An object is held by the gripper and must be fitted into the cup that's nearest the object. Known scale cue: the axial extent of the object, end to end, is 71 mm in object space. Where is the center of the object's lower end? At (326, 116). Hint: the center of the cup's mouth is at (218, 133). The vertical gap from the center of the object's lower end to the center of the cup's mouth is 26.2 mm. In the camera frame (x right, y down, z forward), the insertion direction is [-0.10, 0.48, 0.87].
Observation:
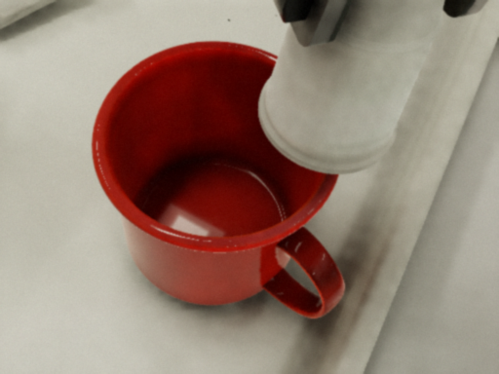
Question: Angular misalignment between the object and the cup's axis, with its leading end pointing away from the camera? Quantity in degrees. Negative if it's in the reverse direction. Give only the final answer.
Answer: -4

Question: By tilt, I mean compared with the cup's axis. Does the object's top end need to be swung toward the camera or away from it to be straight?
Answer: The top end needs to be swung toward the camera.

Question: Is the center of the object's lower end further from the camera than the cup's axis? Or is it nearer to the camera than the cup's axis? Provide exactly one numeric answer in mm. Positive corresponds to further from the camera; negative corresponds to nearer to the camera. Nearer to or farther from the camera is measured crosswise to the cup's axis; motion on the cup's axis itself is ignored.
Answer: -1.5
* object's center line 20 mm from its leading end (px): (343, 74)
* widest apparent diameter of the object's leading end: 140 px
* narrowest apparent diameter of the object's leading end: 105 px
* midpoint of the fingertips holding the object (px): (375, 8)
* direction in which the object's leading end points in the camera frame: [-0.13, 0.53, 0.84]
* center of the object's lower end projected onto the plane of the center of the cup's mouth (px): (311, 158)
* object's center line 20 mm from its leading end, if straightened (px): (341, 77)
